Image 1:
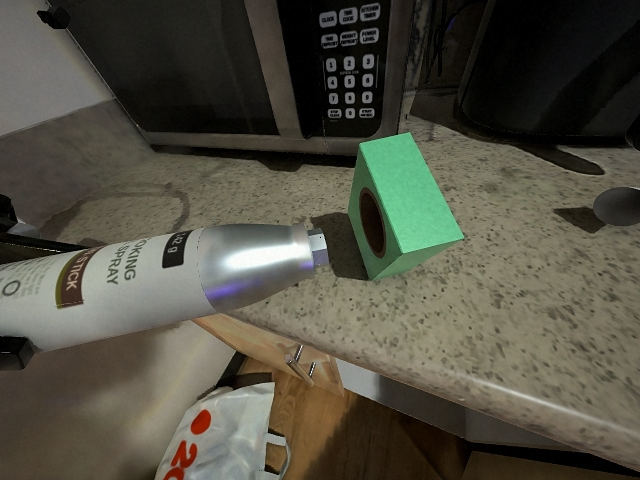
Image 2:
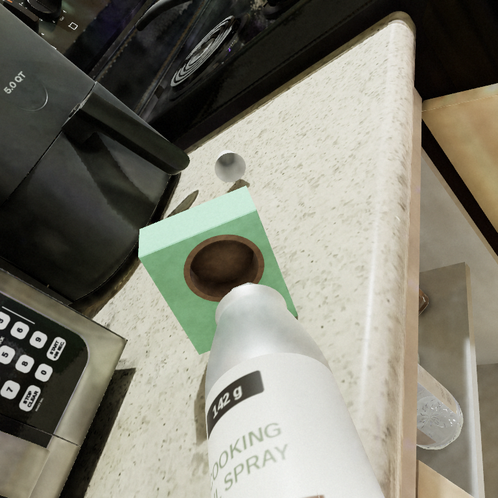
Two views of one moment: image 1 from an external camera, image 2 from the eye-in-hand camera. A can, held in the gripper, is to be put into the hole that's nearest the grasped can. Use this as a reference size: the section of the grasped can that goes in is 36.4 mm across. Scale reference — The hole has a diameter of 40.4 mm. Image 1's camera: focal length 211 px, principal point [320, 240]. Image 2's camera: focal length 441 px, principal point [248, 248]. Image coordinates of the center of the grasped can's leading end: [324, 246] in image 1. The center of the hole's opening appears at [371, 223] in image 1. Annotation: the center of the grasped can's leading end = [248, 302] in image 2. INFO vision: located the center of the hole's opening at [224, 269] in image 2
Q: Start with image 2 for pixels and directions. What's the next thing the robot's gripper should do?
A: Tilt the can's back end 3.3° farther from the camera, pivoting on its leading end. Move the can 7.9 mm left. Then slide it straight in.
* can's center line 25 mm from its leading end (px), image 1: [285, 254]
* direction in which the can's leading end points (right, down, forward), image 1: [0.98, -0.19, 0.09]
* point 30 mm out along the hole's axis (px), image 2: [232, 302]
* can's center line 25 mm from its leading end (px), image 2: [255, 333]
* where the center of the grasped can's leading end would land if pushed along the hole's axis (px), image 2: [237, 266]
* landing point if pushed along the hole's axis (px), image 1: [374, 234]
